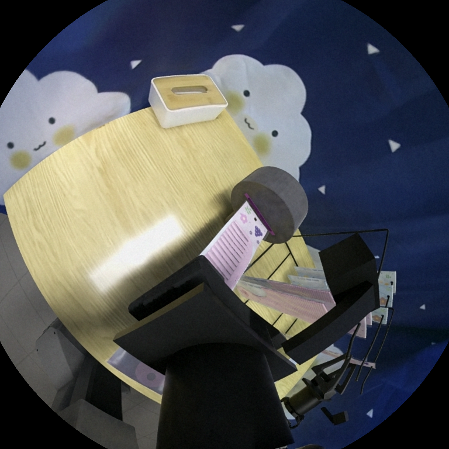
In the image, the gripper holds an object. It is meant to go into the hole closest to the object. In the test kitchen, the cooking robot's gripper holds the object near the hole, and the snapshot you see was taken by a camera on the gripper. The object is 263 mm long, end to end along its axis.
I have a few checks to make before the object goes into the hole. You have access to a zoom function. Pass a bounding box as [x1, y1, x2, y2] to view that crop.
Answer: [150, 180, 270, 300]
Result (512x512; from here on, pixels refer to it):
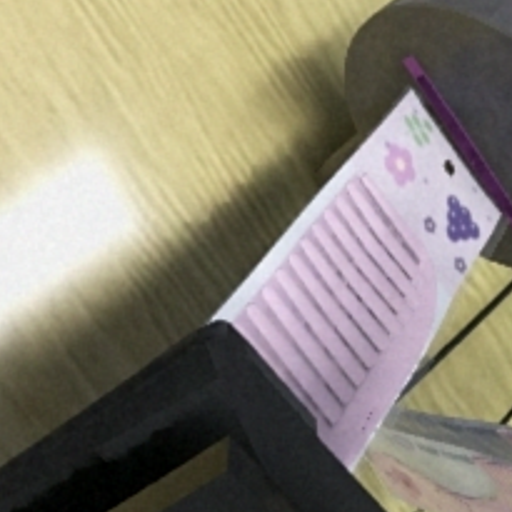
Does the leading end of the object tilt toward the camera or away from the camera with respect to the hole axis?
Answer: Away
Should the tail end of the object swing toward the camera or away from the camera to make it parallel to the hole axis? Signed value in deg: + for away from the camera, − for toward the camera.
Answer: 18
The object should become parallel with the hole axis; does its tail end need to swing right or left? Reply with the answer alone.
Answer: Left
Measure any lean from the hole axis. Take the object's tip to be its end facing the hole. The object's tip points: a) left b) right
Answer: a
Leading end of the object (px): (460, 152)
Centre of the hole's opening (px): (468, 150)
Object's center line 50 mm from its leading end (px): (409, 233)
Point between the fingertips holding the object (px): (266, 436)
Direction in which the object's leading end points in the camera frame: [0.46, -0.55, 0.70]
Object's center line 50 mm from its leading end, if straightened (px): (375, 240)
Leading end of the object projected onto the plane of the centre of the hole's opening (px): (465, 146)
